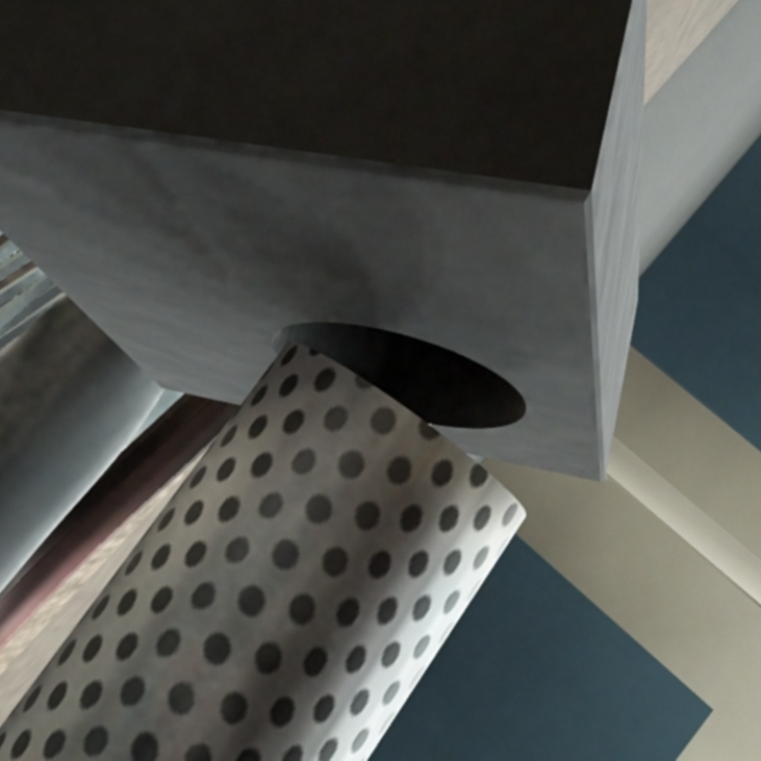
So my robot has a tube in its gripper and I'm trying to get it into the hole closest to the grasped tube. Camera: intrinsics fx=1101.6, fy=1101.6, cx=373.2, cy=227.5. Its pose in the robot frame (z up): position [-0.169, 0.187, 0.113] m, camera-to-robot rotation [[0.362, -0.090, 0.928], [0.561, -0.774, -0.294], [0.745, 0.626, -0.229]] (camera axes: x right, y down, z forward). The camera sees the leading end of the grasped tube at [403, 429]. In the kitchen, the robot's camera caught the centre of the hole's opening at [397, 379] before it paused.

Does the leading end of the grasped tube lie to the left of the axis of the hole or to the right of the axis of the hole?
Right
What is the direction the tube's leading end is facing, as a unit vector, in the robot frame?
[0.51, 0.85, -0.11]
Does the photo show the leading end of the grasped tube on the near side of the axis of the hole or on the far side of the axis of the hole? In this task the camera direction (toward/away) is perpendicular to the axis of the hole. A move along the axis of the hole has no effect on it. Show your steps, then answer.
Leading end at [403, 429], hole at [397, 379]
Gap along the axis ≈ 10.3 mm
Pushed straight in, it lands at [425, 346]
Its miss has a component of 39.1 px to the near side
Scale that way ≈ 2.59 px/mm
Offset = 39.1 / 2.59 = 15.1 mm
Answer: Near side
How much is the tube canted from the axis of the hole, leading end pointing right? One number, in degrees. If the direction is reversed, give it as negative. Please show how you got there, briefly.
Leading end at [403, 429]
30 mm back along its center line: [241, 659]
If it were straight, that would be at [328, 706]
The difference has a component of 97.9 px left
At about 9.58 px/mm, that's 97.9 / 9.58 = 10.2 mm
Its rear end leans asin(10.2 / 30) = 20° that way, so its leading end points right
Answer: 20
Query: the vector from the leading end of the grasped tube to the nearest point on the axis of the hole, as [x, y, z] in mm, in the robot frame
[11.2, -10.2, -1.9]
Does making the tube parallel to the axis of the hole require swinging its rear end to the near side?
Yes
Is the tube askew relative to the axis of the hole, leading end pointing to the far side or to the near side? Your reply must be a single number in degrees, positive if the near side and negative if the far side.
8
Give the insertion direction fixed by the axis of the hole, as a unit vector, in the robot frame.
[0.56, 0.70, -0.44]
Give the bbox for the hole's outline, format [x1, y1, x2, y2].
[272, 322, 525, 428]
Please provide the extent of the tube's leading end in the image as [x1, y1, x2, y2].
[287, 340, 526, 516]
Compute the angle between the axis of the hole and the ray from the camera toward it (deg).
72°
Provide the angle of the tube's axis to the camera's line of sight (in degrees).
83°
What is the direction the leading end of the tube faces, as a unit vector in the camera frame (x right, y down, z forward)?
[0.58, -0.77, 0.25]
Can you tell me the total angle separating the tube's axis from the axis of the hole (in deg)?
22°
